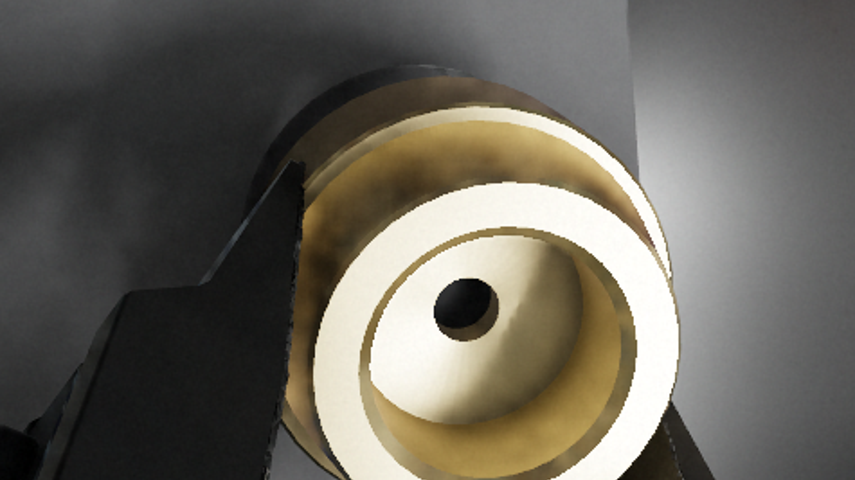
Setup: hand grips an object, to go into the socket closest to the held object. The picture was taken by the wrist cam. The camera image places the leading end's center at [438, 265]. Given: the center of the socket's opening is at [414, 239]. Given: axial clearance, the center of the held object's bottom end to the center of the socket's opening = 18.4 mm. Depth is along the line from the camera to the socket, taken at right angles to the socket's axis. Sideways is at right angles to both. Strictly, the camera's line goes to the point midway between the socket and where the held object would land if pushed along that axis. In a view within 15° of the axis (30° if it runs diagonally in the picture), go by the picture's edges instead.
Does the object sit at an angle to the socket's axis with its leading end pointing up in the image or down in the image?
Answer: up
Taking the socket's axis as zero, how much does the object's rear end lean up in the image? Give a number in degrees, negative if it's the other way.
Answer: -9
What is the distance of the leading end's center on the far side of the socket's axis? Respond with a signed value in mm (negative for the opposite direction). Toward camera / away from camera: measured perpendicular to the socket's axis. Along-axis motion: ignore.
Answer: -3
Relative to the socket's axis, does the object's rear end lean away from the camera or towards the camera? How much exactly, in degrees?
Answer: towards, 1 degree
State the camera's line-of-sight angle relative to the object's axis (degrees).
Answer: 21 degrees
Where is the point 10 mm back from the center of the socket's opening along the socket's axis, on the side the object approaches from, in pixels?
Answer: [440, 253]
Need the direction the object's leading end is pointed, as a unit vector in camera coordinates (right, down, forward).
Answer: [-0.20, -0.23, 0.95]
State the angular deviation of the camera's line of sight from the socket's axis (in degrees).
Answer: 19 degrees
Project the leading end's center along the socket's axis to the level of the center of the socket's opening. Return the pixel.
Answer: [392, 237]
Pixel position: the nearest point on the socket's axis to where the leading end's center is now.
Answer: [464, 267]
